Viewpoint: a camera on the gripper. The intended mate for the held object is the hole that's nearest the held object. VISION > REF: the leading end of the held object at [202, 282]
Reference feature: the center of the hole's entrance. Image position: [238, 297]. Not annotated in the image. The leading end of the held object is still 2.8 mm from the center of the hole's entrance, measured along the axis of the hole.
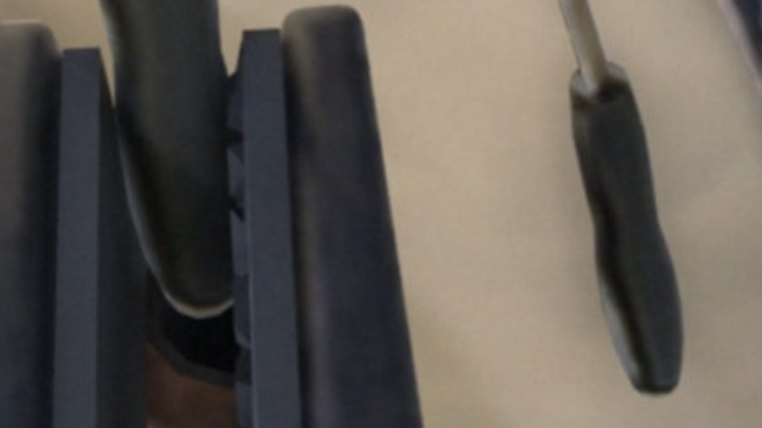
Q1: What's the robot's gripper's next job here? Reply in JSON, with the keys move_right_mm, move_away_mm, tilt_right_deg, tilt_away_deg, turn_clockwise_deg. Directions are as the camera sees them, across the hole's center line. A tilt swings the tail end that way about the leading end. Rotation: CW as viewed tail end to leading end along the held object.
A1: {"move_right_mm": 2.1, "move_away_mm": 0.2, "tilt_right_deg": -1, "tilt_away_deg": 6, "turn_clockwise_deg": 0}

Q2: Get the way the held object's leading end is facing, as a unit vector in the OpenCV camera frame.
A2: [0.12, 0.57, 0.82]

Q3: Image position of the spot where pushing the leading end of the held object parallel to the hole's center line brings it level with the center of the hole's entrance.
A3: [206, 305]
